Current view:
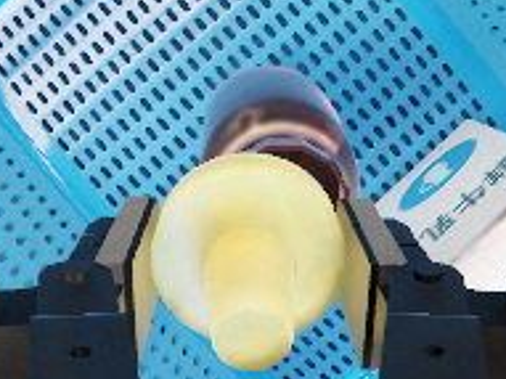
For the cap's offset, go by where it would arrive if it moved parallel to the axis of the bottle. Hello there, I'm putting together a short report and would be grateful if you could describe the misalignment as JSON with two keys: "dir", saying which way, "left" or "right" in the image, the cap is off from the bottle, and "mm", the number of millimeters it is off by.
{"dir": "left", "mm": 9.6}

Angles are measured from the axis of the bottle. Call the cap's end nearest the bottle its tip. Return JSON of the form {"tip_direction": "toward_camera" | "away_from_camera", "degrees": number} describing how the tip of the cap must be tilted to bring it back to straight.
{"tip_direction": "away_from_camera", "degrees": 5}

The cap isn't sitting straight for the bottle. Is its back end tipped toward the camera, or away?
Away

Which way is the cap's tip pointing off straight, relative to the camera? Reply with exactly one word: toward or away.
toward
